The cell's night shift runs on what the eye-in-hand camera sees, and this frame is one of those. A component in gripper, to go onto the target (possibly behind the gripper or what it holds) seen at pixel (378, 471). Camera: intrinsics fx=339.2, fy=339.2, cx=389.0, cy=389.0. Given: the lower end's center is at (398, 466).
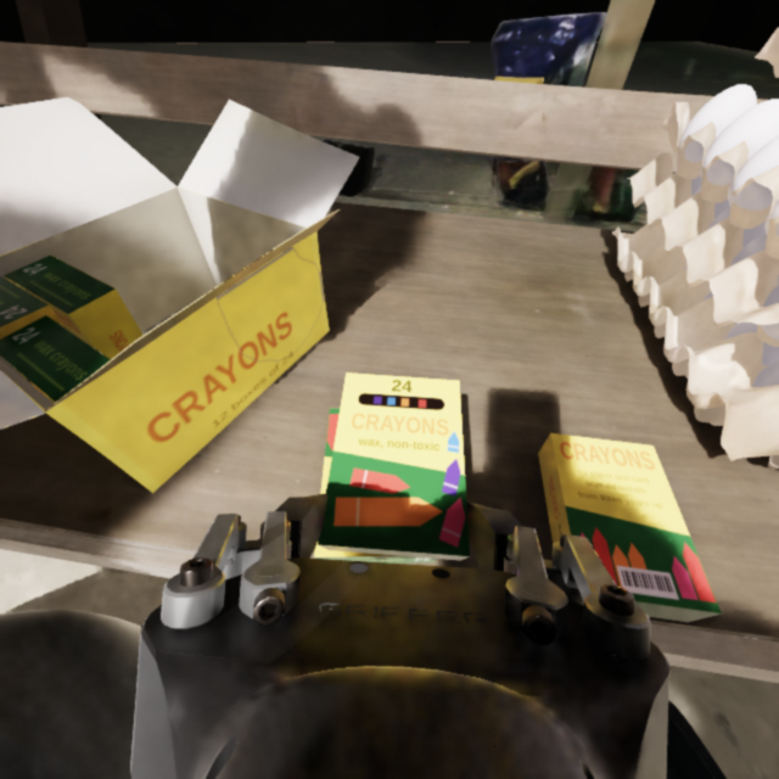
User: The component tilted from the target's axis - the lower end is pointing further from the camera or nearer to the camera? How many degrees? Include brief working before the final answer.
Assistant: If it were straight, the component would be seen about 26° from end-on
It's seen about 21° from end-on
Its upper end leans 26 - 21 = 5° nearer to the camera, so its lower end points further from the camera
So: Further, 5°

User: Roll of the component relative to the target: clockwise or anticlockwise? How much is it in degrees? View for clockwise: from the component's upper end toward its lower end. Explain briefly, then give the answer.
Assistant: Across its lower end, its midline runs from (341, 462) to (456, 470)
Matched to the target, that would run from (340, 467) to (456, 465)
So it's rolled about 5° clockwise
So: Clockwise, 5°

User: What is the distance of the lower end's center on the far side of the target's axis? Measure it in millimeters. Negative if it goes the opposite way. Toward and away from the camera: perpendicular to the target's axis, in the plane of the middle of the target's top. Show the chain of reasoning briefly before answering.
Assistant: Lower end at (398, 466), target at (378, 471)
Gap along the axis ≈ 10.1 mm
Pushed straight on, it lands at (397, 473)
Its miss has a component of 0.3 px nearer to the camera
Scale that way ≈ 1.53 px/mm
Offset = 0.3 / 1.53 = 0.2 mm
So: -0.2
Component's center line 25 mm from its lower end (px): (401, 449)
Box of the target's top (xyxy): [312, 407, 443, 557]
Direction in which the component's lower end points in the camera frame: [-0.02, 0.55, 0.84]
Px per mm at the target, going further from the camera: 1.5
